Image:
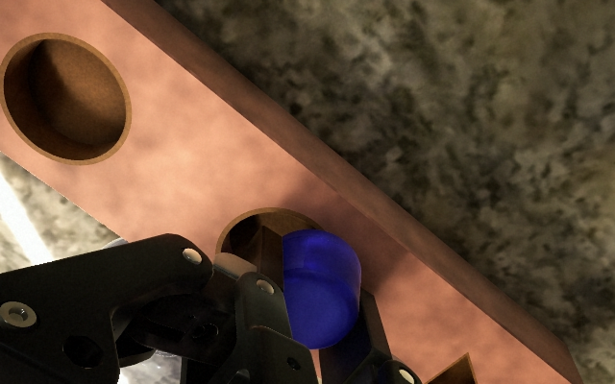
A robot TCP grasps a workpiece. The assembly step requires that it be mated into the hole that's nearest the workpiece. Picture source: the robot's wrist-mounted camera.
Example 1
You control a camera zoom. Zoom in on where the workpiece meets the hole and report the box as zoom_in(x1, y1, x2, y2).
zoom_in(150, 20, 510, 380)
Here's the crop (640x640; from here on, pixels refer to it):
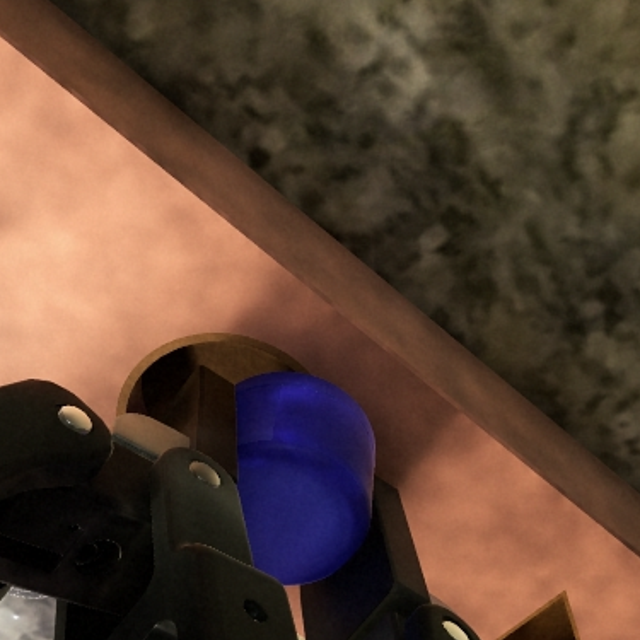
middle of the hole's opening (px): [224, 430]
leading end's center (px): [288, 444]
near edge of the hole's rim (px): [241, 344]
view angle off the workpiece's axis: 35.4 degrees
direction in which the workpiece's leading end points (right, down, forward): [0.10, -0.45, 0.89]
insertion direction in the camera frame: [0.10, -0.44, 0.89]
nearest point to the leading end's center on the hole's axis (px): [224, 432]
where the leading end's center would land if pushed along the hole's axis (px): [289, 442]
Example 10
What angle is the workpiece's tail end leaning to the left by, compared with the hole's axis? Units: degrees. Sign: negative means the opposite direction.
0.0
